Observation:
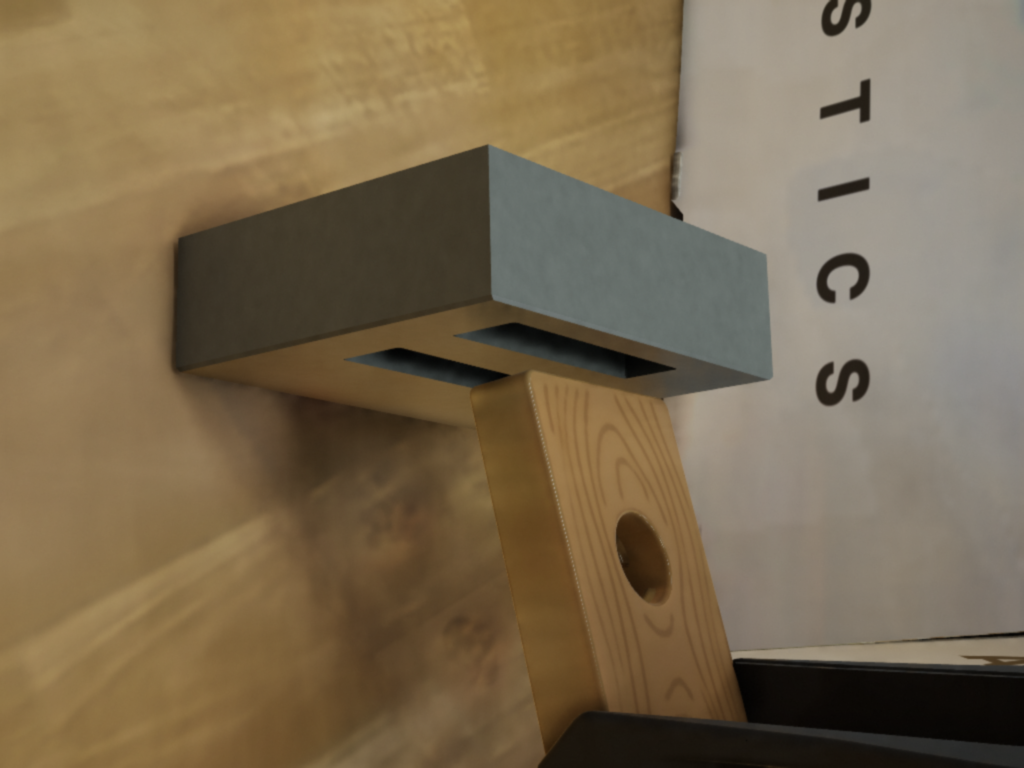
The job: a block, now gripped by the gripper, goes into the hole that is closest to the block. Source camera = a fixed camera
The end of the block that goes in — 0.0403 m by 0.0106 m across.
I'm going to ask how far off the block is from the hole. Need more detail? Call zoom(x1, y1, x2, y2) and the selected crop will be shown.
zoom(180, 168, 780, 768)
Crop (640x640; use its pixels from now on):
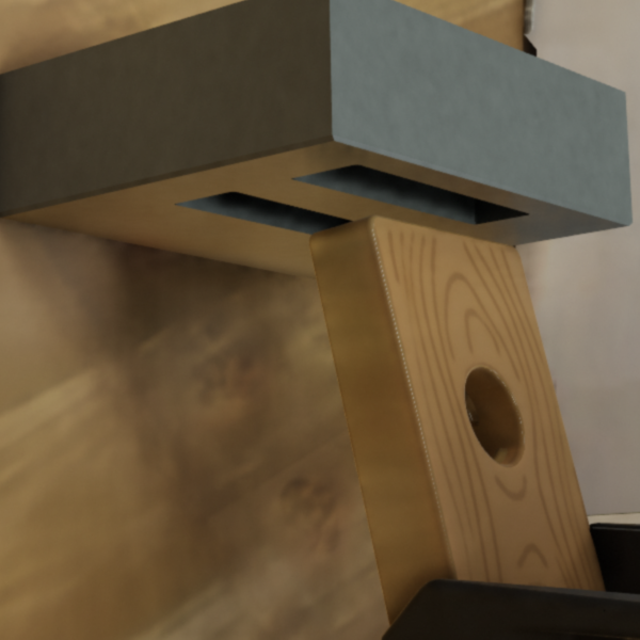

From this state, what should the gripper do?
Swing the block's tail end 11° left and 3° away from the camera, pivoting on its leading end. Turn it 4° counterclockwise, as seen from its tail end. Shift the block 5.8 mm towards the camera. Then slide it straight in.
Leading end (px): (419, 234)
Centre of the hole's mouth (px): (418, 197)
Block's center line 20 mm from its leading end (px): (450, 371)
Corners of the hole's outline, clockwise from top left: (289, 178), (356, 164), (534, 213), (471, 225)
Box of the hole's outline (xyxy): [289, 164, 534, 225]
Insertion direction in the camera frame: [-0.02, -0.98, 0.21]
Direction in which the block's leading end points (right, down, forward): [-0.20, -0.94, 0.26]
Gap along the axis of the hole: 4.0 mm
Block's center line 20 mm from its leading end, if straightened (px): (423, 375)
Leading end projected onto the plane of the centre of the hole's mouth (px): (418, 206)
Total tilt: 11°
